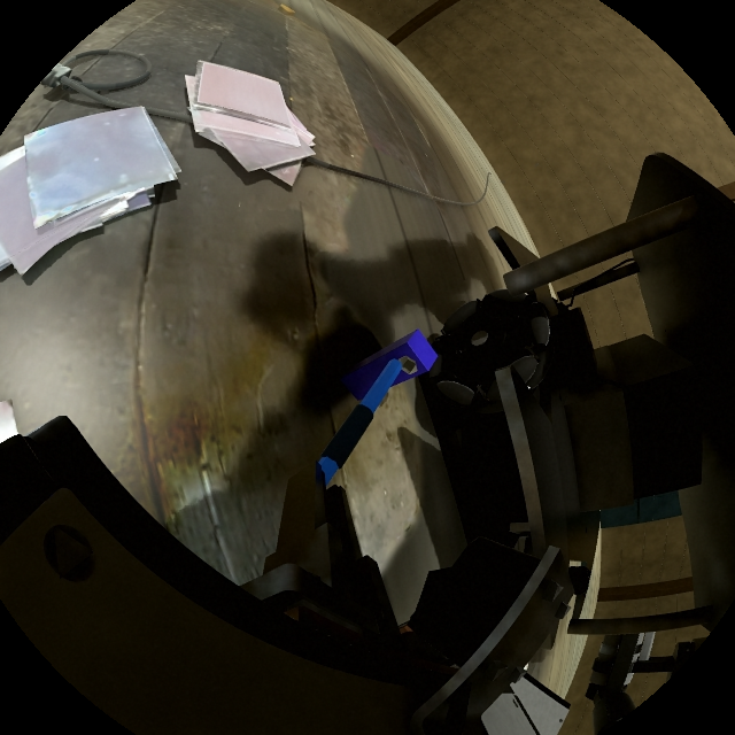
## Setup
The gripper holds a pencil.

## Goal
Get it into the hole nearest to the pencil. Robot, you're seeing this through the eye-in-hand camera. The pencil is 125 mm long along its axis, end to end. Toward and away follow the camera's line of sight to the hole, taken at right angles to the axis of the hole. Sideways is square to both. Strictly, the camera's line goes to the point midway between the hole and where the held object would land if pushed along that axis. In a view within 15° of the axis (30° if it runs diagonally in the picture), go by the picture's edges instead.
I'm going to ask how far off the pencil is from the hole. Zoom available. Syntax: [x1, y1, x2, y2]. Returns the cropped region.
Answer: [340, 290, 460, 410]
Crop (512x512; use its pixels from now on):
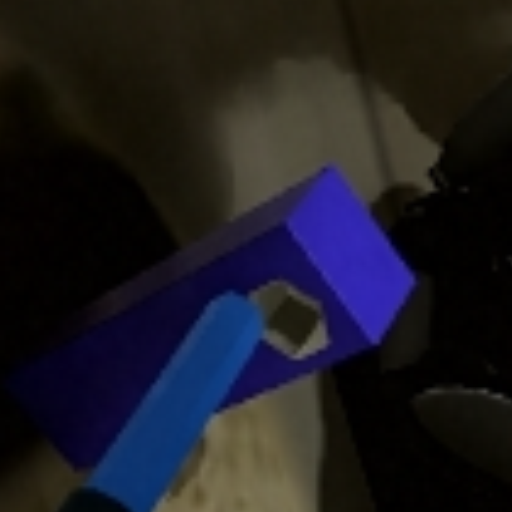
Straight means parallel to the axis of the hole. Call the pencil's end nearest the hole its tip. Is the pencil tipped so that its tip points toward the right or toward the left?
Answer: Its tip points toward the left.
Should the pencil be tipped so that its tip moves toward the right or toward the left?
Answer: Its tip should move toward the right.
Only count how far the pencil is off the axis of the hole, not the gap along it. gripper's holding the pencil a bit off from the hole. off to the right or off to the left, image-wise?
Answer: to the left
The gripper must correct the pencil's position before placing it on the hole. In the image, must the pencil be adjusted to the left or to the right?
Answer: To the right
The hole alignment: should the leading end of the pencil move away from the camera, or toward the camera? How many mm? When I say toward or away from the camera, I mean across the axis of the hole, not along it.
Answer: 10 mm away
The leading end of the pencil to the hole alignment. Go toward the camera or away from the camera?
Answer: Away
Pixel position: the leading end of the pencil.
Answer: (237, 316)
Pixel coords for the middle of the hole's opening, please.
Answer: (287, 319)
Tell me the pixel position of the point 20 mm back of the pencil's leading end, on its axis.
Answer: (183, 399)
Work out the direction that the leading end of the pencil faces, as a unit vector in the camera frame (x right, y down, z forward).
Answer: [0.45, -0.59, 0.67]
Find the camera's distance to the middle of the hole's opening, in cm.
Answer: 21.3 cm
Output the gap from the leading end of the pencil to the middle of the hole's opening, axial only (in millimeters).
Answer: 17
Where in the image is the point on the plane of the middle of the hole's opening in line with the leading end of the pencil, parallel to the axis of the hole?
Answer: (283, 257)
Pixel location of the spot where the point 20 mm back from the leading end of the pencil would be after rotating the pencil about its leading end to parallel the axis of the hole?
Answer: (176, 394)
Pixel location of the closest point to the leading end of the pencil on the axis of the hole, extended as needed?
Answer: (243, 380)
